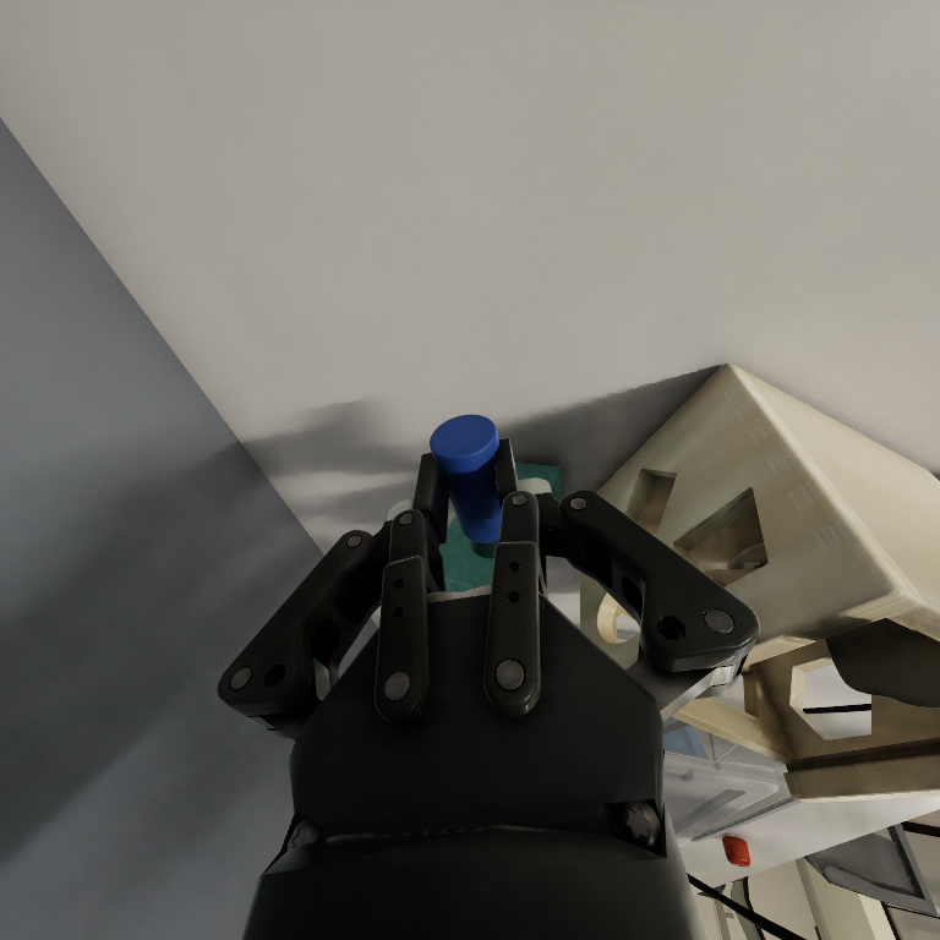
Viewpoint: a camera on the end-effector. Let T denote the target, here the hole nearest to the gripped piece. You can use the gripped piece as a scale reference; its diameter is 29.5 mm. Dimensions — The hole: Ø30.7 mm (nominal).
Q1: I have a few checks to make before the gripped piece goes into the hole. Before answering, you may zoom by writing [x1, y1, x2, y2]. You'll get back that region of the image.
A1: [380, 330, 640, 590]
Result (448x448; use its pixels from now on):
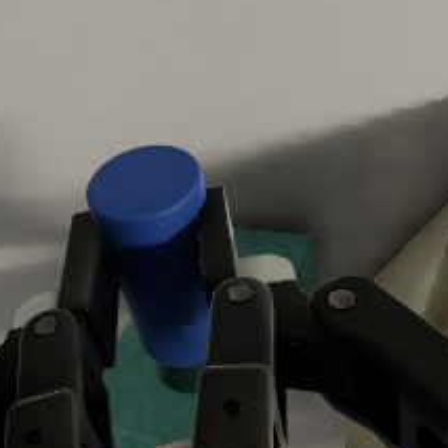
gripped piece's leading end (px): (186, 328)
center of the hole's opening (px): (198, 356)
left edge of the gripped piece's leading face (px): (140, 341)
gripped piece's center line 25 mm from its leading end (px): (170, 274)
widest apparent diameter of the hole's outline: 90 px
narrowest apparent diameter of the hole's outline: 69 px
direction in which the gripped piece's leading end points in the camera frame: [0.21, 0.71, 0.67]
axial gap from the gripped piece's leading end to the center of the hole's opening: 21.8 mm
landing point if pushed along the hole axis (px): (199, 373)
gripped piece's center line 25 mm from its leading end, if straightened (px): (169, 269)

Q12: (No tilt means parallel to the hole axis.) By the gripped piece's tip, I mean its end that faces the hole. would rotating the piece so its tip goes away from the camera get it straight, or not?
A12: no

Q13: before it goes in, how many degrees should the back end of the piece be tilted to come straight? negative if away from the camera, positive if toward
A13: -5°

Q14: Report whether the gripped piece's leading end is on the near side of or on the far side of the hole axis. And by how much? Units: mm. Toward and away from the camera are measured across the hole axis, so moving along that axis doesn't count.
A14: 6.9 mm to the near side

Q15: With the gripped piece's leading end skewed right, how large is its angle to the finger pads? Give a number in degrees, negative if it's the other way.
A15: -2
